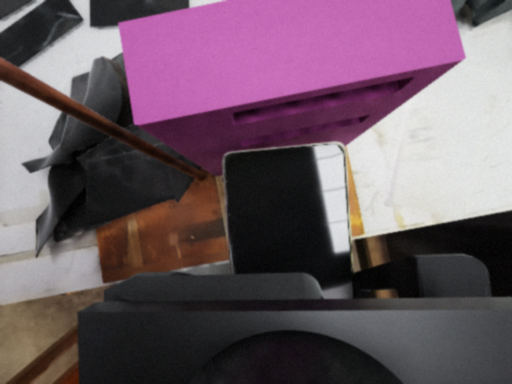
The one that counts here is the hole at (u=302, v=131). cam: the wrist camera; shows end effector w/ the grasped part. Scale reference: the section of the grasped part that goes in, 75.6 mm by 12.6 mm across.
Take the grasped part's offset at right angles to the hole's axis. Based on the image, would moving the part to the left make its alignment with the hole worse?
Yes
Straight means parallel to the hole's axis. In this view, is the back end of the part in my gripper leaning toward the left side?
Yes
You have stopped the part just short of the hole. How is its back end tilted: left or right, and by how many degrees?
Left, 7°
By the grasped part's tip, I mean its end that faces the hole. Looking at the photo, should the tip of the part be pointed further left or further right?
It should be pointed further left.
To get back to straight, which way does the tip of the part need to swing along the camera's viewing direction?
Away from the camera
